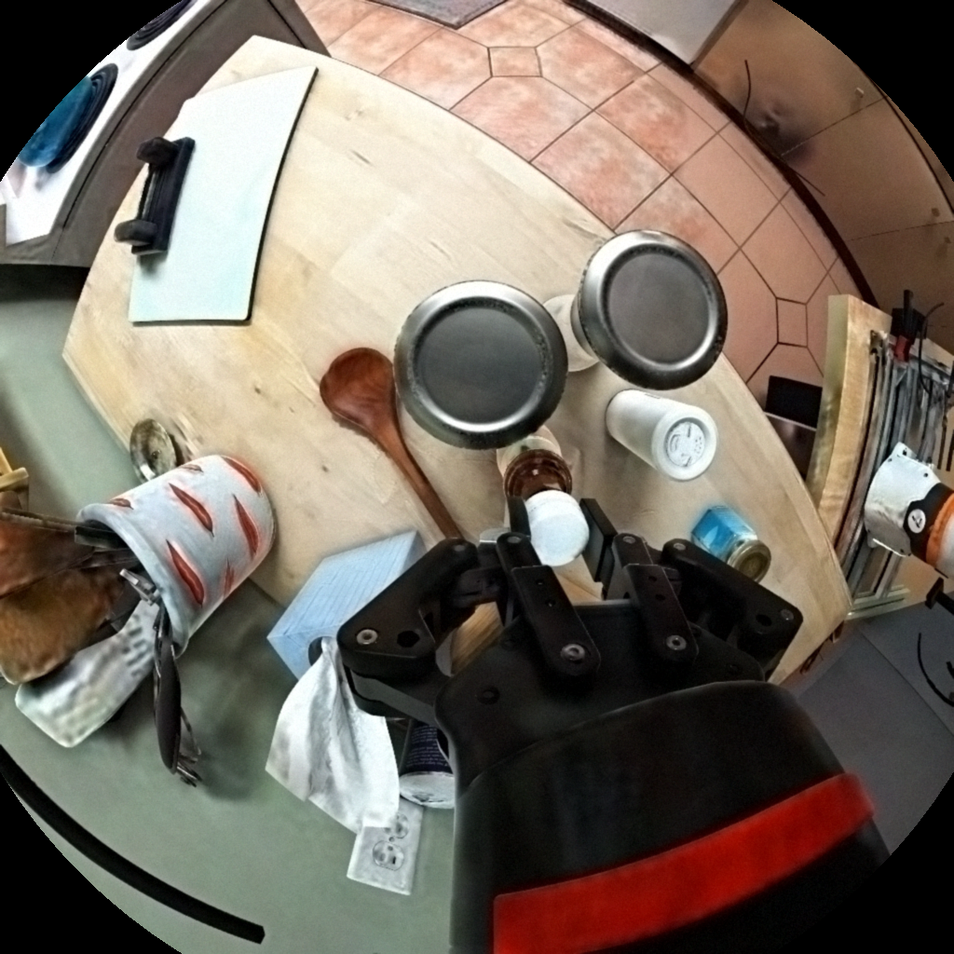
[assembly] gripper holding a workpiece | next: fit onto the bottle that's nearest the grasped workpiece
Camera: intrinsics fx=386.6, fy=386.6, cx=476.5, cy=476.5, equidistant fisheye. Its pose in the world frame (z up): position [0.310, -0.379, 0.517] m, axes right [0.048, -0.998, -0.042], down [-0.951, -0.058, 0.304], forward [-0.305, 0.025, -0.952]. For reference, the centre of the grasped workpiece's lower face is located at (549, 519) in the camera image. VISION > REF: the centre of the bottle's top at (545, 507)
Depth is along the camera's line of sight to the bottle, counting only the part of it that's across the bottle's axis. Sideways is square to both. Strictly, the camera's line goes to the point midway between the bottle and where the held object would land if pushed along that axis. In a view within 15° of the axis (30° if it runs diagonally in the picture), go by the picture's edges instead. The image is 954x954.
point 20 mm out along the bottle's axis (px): (550, 522)
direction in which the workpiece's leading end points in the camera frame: [0.00, -0.37, 0.93]
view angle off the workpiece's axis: 30°
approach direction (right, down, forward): [0.04, -0.30, 0.95]
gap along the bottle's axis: 27 mm
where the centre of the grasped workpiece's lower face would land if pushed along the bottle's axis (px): (542, 498)
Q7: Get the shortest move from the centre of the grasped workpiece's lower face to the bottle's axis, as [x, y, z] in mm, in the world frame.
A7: [-4.8, -2.0, 0.0]
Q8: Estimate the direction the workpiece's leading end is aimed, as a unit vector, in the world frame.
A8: [0.07, 0.05, -1.00]
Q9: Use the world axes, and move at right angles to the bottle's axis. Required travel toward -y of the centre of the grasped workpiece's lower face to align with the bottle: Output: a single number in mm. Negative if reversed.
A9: 2
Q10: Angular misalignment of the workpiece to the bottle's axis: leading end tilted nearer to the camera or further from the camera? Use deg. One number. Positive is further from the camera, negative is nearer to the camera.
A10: -5
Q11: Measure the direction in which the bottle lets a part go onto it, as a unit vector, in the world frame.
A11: [0.00, 0.00, -1.00]
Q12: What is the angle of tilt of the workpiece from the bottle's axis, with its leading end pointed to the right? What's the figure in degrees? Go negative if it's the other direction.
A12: -1
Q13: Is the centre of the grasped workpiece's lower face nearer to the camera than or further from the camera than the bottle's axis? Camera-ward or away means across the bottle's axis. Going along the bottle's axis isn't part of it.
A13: nearer
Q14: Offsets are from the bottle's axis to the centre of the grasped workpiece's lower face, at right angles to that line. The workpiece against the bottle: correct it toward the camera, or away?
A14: away
